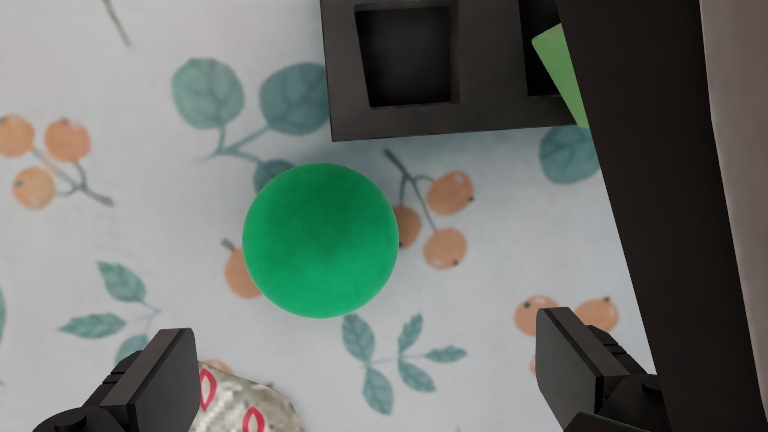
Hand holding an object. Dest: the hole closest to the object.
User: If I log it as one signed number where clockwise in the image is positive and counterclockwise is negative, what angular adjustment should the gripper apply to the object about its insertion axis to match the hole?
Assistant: 24.1°
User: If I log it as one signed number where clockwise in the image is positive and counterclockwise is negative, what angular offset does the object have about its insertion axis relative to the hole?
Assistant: -24.1°
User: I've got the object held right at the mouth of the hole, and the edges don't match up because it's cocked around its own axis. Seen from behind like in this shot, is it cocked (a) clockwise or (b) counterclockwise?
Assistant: b
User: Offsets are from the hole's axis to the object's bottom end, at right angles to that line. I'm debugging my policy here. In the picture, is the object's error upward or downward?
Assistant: Downward
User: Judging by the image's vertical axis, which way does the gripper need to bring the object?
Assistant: Up
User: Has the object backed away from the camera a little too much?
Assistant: Yes
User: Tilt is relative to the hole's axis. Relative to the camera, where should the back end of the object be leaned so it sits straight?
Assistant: Toward the camera
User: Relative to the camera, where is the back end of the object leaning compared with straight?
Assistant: Away from the camera
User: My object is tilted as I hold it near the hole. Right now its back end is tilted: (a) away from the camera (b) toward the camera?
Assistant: a
